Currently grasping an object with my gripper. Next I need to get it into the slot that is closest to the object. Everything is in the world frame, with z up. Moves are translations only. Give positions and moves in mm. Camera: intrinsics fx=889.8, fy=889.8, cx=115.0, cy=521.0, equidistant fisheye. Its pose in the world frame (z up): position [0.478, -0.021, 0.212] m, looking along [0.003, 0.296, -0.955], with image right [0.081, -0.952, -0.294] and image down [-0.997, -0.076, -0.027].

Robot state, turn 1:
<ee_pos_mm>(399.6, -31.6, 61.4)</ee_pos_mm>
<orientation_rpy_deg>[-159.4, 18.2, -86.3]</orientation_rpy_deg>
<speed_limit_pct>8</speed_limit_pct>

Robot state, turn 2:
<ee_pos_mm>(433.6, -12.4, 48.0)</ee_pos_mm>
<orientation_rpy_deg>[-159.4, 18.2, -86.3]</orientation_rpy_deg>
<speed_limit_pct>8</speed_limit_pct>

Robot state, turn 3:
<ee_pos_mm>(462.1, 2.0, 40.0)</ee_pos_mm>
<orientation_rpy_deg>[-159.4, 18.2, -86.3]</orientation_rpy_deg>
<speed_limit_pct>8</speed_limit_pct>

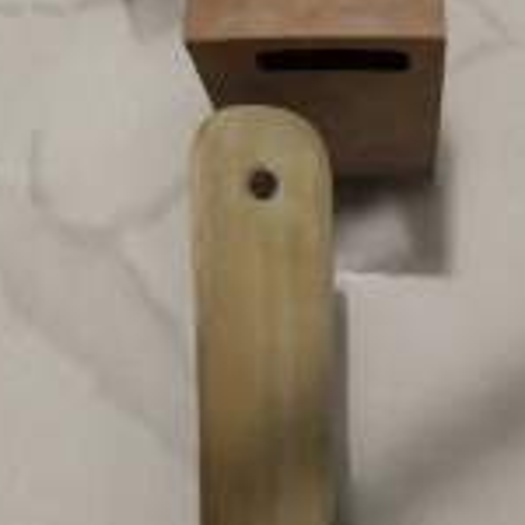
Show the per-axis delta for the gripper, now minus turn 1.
(62.5, 33.6, -21.4)
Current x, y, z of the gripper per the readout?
(462.1, 2.0, 40.0)
